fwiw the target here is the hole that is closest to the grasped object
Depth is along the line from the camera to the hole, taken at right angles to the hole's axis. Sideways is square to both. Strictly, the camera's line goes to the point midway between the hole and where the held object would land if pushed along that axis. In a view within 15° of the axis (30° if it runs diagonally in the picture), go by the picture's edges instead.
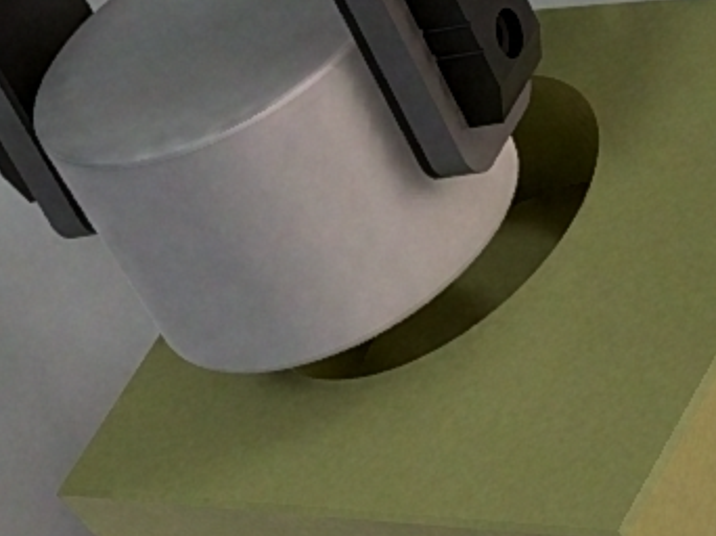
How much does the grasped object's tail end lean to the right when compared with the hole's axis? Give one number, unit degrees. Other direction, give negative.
+9
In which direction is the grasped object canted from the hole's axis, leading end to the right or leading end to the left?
Left
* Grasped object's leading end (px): (339, 240)
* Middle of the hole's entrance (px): (426, 223)
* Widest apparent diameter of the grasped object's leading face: 400 px
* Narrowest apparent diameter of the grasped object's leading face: 200 px
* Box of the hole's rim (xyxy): [262, 74, 598, 379]
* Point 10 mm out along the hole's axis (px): (385, 175)
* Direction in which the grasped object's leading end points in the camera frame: [0.46, 0.75, 0.48]
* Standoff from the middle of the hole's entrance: 6.6 mm
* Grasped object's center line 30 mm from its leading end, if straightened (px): (209, 90)
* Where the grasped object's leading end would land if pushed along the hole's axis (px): (366, 272)
